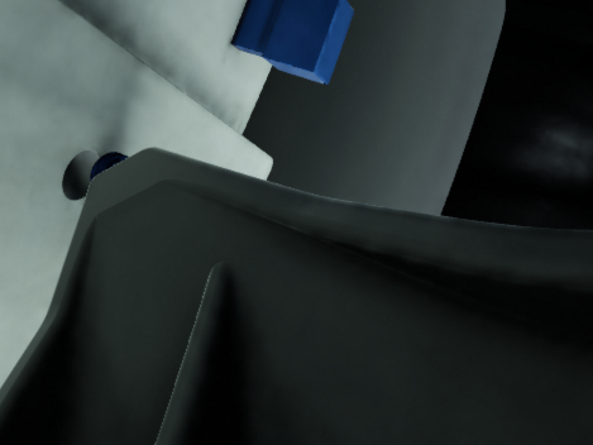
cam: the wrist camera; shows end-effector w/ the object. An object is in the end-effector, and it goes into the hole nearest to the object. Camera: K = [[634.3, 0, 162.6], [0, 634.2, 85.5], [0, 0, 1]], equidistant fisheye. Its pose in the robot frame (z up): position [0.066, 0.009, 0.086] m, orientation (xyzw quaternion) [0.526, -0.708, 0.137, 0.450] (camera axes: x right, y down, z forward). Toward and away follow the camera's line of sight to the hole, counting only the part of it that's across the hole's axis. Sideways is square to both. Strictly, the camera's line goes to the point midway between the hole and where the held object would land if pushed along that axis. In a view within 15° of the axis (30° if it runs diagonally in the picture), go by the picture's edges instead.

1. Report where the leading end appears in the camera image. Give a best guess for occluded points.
(110, 173)
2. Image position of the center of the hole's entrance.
(82, 175)
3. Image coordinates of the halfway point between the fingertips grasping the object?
(153, 188)
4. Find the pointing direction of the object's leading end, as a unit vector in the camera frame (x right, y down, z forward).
[-0.52, -0.11, 0.85]
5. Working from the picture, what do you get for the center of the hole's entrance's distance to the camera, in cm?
10.8 cm
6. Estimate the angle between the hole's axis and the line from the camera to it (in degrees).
53°
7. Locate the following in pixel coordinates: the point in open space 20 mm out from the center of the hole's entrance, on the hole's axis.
(175, 222)
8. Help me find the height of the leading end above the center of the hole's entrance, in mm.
2.3 mm
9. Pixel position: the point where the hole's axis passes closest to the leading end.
(91, 180)
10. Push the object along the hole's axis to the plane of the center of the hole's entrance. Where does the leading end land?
(100, 169)
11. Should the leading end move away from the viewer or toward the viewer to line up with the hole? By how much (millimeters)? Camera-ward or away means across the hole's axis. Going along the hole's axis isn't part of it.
Toward, 3.9 mm
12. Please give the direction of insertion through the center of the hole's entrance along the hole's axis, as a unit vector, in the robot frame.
[0.00, 0.00, -1.00]
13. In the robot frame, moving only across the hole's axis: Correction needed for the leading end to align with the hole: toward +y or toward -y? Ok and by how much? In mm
+y, 4.4 mm
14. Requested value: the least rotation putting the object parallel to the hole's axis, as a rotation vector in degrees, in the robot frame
[17, -18, 0]
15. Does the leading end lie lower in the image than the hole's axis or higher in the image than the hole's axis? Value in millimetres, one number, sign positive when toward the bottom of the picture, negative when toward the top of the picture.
-2.4
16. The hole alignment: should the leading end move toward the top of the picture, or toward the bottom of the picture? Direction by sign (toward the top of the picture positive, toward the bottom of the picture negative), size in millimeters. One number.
-2.4
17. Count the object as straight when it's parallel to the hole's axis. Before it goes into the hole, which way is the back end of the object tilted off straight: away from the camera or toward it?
The back end is tilted 25° toward the camera.
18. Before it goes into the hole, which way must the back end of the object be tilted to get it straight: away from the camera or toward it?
The back end must be tilted 25° away from the camera.
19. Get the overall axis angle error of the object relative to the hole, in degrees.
25°
